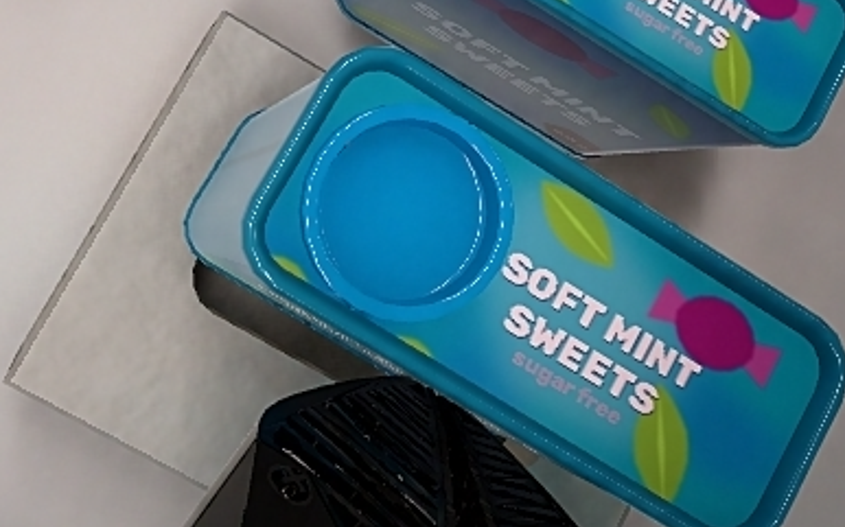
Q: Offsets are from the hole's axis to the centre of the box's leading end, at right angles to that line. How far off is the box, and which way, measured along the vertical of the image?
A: 9.4 mm toward the top

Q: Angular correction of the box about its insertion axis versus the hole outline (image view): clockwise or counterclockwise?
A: counterclockwise

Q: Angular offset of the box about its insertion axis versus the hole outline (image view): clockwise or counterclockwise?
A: clockwise

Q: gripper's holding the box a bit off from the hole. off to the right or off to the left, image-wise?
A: to the left

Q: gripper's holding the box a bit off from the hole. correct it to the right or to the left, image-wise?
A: to the right
